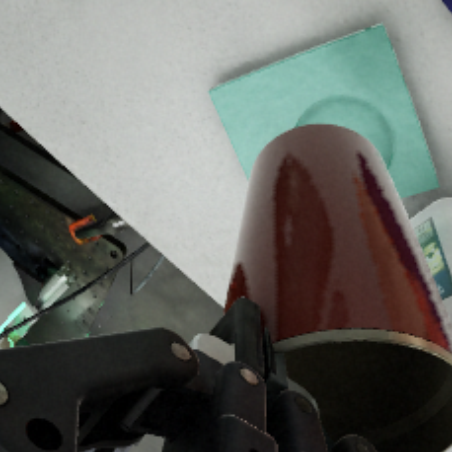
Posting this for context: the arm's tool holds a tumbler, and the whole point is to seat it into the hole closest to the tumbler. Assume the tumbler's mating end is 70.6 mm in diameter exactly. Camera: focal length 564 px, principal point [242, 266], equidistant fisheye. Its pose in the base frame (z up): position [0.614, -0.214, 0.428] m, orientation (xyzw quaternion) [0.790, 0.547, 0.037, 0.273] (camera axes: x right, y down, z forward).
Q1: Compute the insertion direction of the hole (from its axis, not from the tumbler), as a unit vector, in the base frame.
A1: [0.00, 0.00, -1.00]
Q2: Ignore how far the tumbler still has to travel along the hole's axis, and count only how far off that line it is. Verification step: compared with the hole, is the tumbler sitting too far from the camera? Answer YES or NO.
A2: NO
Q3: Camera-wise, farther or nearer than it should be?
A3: Nearer
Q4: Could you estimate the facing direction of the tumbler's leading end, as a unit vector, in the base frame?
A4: [-0.28, -0.09, -0.96]
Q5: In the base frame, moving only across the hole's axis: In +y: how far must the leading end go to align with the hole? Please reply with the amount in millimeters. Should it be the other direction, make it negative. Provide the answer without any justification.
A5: -6.6
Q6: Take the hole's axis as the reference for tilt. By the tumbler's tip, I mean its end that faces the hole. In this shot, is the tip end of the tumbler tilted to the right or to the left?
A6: It's tilted to the left.
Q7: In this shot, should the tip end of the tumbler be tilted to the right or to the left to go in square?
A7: It should be tilted to the right.
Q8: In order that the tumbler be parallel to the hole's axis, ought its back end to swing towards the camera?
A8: Yes
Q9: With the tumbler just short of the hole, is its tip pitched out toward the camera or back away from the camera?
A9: Out toward the camera
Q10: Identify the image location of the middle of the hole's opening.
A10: [342, 145]
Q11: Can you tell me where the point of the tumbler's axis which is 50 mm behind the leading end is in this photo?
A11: [325, 246]
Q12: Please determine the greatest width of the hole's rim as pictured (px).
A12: 102 px
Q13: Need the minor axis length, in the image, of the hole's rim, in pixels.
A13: 96 px
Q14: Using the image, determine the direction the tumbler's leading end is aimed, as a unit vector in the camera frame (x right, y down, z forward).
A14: [0.05, -0.66, 0.75]
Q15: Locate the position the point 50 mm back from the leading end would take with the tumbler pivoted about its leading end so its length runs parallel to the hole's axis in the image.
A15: [304, 223]
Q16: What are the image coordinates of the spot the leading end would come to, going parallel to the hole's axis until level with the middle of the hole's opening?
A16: [341, 117]
